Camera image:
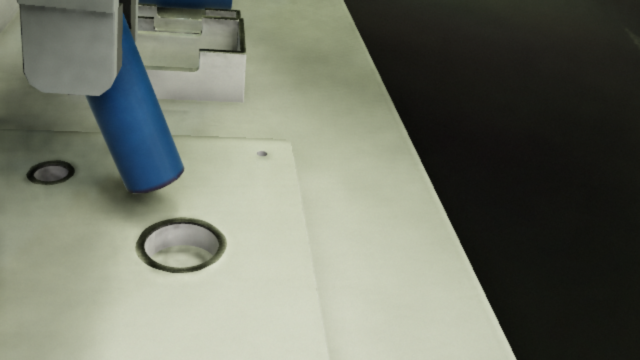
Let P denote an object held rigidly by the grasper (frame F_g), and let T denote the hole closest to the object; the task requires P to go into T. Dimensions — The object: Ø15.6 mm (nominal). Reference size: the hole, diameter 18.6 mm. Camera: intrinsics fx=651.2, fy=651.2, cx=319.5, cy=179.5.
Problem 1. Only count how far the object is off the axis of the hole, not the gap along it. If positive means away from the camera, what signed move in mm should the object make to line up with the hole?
-13 mm
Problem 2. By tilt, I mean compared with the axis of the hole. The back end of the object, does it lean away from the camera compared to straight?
Yes
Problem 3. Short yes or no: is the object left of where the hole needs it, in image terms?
Yes
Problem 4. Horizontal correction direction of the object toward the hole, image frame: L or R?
R
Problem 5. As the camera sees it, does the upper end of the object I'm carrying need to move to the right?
Yes
